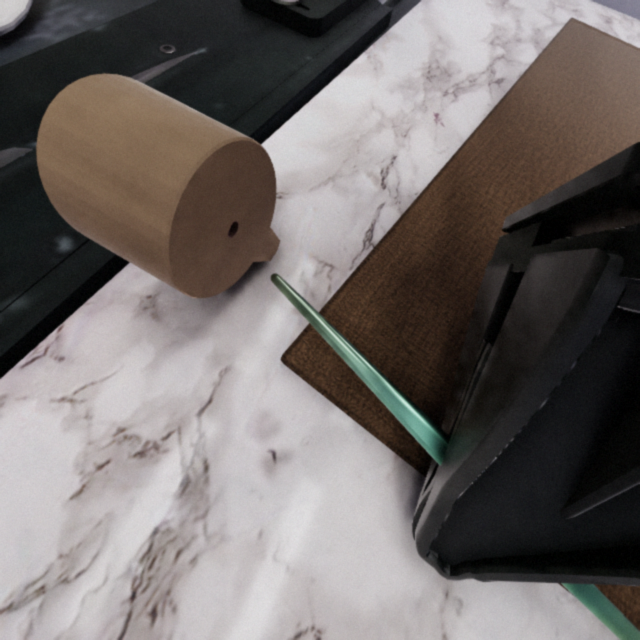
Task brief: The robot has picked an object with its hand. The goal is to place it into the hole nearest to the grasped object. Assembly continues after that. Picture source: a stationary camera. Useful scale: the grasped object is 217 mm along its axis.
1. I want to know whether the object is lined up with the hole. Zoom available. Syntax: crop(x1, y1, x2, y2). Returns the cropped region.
crop(210, 190, 380, 360)
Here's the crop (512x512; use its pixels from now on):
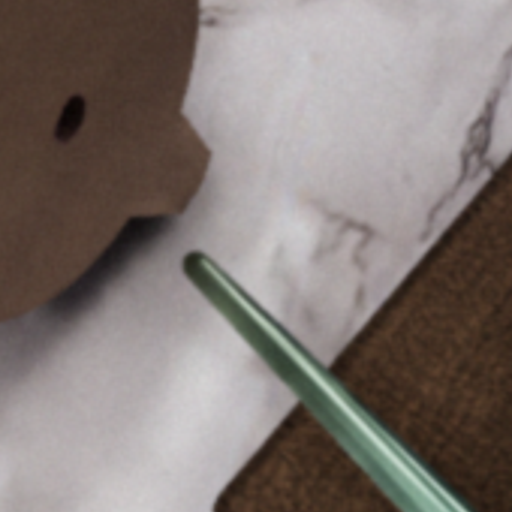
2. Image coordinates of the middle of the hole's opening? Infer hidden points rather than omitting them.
x=71, y=119
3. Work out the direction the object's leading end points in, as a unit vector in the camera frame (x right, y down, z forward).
[-0.70, -0.70, 0.13]
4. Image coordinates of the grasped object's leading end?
x=186, y=256
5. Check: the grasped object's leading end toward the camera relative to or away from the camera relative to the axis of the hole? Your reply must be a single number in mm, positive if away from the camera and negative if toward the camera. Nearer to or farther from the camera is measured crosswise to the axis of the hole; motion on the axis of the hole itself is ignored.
3.8
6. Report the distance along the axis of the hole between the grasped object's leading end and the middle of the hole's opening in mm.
15.2 mm
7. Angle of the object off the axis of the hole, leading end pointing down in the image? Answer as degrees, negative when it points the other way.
-15
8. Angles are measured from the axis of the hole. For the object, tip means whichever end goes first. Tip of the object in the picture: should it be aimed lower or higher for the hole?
lower
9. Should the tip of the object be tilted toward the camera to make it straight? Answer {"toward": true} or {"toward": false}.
{"toward": true}
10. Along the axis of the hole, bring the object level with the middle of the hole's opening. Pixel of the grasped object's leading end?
x=61, y=185
